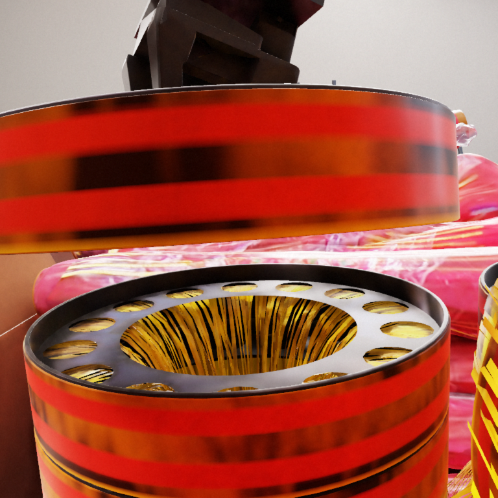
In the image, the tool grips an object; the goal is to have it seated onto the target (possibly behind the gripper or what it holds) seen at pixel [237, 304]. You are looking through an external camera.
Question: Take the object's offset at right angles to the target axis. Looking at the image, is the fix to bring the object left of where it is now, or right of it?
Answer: The fix is to bring it right.
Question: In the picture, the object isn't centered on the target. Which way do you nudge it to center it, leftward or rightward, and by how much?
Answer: Rightward, 7.0 mm
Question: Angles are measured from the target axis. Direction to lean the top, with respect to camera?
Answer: Toward the camera.
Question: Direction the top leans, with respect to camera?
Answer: Away from the camera.
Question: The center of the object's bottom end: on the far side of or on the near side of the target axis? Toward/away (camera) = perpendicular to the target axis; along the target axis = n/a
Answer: Near side
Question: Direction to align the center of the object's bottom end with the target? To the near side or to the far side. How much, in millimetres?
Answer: Far side, 21.0 mm
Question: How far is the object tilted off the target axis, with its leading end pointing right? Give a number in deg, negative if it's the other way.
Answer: 0.3
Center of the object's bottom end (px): (215, 234)
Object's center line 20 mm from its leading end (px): (211, 179)
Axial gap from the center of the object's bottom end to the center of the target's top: 33.3 mm
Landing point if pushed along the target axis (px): (221, 321)
